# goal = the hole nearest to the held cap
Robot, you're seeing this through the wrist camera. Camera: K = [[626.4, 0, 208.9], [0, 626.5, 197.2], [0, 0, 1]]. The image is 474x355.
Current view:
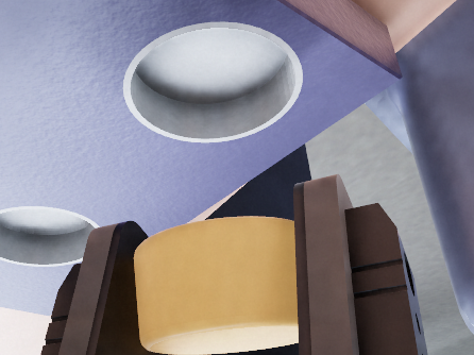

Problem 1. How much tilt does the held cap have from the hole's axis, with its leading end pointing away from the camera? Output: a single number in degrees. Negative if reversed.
-10

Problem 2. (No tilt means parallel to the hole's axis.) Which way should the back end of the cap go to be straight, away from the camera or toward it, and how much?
Toward the camera, 10 degrees.

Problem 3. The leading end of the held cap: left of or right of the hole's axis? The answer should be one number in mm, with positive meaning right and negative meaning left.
-1

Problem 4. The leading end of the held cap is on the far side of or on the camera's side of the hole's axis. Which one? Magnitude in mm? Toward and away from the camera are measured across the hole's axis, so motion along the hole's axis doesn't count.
1 mm to the far side
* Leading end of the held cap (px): [225, 244]
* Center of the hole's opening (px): [213, 89]
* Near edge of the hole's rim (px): [207, 28]
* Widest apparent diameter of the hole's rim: 166 px
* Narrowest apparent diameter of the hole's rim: 110 px
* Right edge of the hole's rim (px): [295, 81]
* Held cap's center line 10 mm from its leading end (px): [230, 302]
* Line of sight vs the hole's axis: 49 degrees
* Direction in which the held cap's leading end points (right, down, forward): [-0.09, -0.93, 0.35]
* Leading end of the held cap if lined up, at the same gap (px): [228, 242]
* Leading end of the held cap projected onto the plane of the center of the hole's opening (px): [210, 91]
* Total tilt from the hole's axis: 10 degrees
